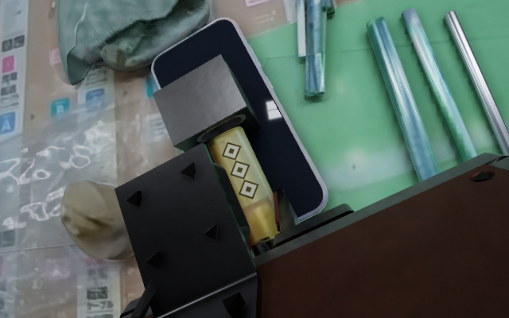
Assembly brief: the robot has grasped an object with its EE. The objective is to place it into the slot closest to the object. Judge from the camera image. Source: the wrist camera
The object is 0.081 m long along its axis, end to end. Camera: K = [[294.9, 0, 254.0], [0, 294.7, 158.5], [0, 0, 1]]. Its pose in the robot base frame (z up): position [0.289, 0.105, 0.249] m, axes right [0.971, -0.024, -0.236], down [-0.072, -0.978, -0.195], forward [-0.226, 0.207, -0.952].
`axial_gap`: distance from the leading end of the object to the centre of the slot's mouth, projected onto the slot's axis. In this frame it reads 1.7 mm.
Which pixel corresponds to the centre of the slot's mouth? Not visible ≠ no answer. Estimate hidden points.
[221, 128]
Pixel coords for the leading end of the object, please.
[224, 134]
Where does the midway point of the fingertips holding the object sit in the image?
[261, 218]
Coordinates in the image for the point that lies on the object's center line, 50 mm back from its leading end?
[257, 209]
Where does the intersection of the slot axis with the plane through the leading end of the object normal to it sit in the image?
[222, 131]
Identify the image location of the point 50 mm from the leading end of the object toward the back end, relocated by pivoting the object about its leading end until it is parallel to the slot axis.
[258, 208]
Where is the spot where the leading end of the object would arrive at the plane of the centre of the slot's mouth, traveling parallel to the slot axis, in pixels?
[223, 132]
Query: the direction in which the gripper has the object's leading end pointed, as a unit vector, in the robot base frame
[-0.39, 0.92, 0.04]
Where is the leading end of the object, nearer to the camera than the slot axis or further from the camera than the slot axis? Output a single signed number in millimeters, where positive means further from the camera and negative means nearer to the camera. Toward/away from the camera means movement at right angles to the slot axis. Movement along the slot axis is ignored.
+5.7
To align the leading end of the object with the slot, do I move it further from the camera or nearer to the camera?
Nearer
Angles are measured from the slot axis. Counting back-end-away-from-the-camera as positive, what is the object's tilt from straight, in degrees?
2 degrees
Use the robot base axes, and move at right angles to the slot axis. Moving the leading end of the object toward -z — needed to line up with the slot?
No
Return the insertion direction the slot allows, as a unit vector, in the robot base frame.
[-0.41, 0.91, 0.00]
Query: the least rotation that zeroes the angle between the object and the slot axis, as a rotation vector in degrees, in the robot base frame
[-2, -1, 1]
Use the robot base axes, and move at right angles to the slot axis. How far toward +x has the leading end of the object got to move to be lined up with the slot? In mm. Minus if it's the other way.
+1.0
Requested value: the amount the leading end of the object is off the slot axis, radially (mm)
5.7 mm
